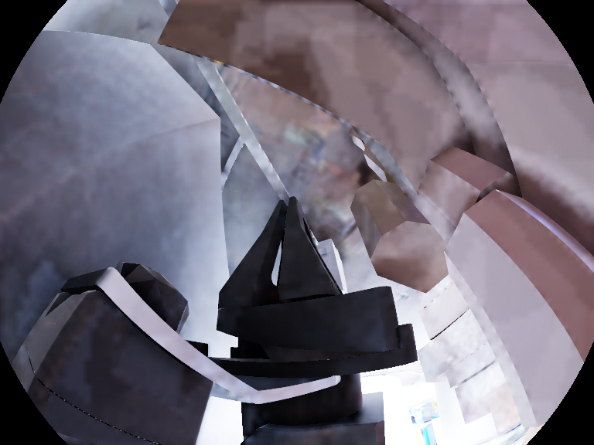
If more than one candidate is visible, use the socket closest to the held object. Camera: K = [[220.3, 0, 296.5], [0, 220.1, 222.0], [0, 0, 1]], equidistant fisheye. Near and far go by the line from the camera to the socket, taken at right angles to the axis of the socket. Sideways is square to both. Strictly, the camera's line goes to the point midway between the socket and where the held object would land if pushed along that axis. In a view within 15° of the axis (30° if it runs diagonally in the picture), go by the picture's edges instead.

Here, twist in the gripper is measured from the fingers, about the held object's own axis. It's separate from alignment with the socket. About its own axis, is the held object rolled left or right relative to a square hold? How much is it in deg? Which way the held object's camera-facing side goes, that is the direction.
Unclear from this view: somewhere between 26° left and 12° right. I'd look again from closer, or from another side.

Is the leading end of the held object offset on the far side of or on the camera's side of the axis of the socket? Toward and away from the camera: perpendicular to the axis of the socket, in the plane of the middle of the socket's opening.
Far side

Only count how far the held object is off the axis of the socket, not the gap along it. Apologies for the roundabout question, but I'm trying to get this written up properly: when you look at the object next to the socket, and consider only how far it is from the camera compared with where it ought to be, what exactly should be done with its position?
Move it closer to the camera

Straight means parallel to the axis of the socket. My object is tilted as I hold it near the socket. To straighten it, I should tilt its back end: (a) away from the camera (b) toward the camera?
b

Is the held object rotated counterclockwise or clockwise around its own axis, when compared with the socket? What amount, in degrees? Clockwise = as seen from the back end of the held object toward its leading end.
Unclear from this view: somewhere between 21° clockwise and 17° counterclockwise. A closer look or another angle would help.

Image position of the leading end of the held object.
[315, 244]

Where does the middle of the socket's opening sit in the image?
[320, 252]

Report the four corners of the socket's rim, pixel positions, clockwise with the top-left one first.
[313, 250], [325, 247], [327, 254], [314, 258]

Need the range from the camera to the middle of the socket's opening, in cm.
19.2 cm

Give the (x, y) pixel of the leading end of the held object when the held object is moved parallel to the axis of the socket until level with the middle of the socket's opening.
[317, 248]
